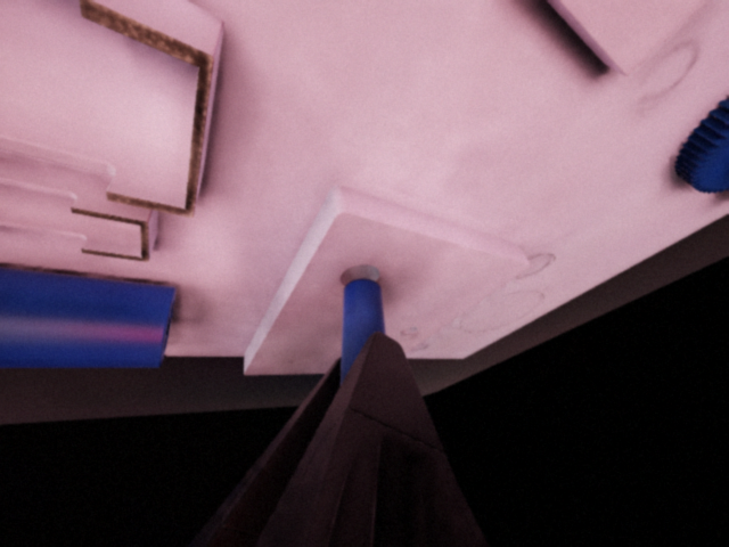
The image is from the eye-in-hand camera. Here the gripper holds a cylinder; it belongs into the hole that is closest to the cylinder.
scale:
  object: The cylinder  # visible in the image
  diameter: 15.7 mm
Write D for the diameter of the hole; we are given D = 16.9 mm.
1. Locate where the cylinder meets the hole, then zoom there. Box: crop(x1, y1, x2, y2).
crop(280, 220, 420, 360)
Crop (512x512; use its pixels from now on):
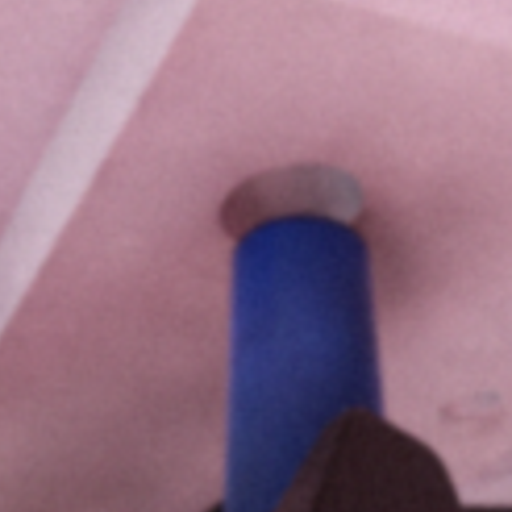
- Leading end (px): (301, 259)
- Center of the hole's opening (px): (291, 209)
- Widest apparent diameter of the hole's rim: 145 px
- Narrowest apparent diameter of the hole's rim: 81 px
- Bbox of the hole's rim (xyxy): [220, 164, 362, 249]
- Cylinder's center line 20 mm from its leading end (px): (305, 410)
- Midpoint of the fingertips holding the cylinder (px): (320, 467)
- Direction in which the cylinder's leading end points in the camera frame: [-0.03, -0.70, 0.71]
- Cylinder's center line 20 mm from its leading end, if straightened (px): (338, 424)
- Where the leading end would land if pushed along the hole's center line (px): (290, 207)
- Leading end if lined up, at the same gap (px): (303, 261)
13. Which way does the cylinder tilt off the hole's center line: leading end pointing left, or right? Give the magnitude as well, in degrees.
Right, 8.0 degrees
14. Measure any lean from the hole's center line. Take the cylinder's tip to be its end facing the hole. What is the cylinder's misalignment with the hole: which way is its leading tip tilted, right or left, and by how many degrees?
Right, 8.0 degrees
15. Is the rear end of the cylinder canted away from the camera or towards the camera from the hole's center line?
Towards
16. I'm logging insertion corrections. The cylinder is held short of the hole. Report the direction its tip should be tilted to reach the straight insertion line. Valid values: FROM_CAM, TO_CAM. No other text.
TO_CAM
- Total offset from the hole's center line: 0.04 cm
